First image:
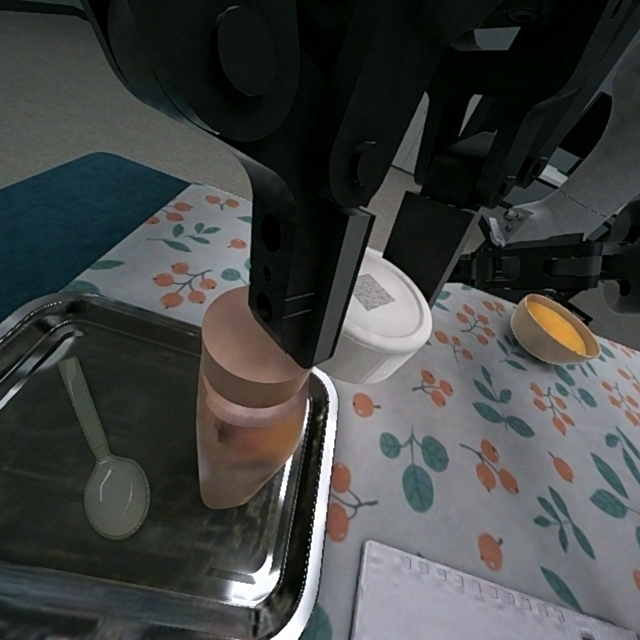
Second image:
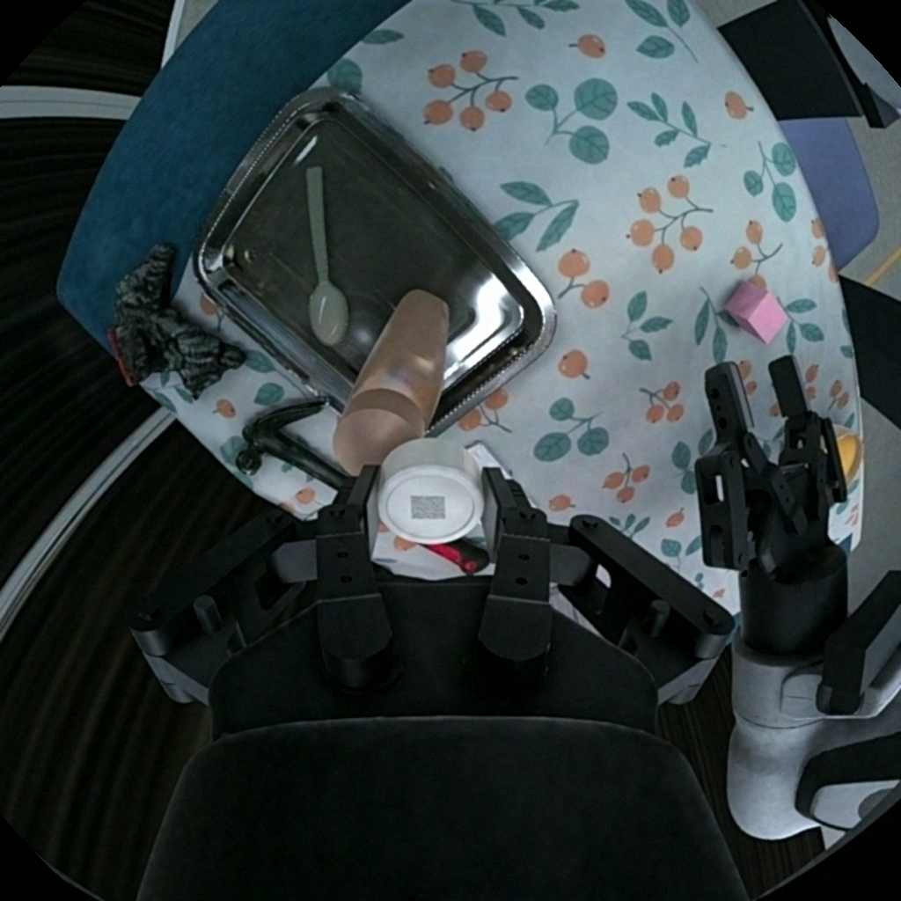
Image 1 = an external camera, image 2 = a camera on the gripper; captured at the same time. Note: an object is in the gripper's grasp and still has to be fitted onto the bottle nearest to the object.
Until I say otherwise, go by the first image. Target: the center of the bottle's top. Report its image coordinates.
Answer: (267, 327)
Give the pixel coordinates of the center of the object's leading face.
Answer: (345, 326)
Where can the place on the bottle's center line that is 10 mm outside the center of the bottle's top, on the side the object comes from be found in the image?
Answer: (273, 306)
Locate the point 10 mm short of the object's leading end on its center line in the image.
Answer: (359, 307)
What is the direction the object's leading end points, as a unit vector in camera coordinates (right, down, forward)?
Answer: [-0.37, 0.62, 0.70]
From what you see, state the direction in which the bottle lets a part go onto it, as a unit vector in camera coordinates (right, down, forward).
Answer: [-0.31, 0.62, 0.72]
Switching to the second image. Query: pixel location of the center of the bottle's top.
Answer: (376, 449)
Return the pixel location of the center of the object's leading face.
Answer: (430, 479)
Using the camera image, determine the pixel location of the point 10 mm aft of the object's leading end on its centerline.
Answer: (430, 495)
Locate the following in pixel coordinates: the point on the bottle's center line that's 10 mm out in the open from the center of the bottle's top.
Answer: (371, 463)
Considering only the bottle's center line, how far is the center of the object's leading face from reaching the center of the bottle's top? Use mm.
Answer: 3.6 mm
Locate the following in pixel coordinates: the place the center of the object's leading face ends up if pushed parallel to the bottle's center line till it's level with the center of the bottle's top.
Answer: (430, 473)
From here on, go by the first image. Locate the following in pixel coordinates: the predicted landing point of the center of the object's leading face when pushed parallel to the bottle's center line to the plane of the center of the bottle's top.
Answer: (341, 333)
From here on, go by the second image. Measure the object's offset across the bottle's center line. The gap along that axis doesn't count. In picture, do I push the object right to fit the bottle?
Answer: No
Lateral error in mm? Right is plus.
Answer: 23.9 mm
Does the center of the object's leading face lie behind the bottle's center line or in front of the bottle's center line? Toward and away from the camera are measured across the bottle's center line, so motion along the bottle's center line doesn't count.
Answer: behind
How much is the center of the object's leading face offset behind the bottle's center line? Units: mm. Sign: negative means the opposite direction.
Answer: +7.4
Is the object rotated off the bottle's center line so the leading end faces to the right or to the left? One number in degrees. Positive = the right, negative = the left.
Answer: -3
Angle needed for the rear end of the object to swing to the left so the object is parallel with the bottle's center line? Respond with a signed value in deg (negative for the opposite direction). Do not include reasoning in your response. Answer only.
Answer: +3
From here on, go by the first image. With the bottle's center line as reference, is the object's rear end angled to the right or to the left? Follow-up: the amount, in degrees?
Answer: right, 3°
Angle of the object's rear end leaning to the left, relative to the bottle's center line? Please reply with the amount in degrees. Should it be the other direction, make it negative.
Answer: -3
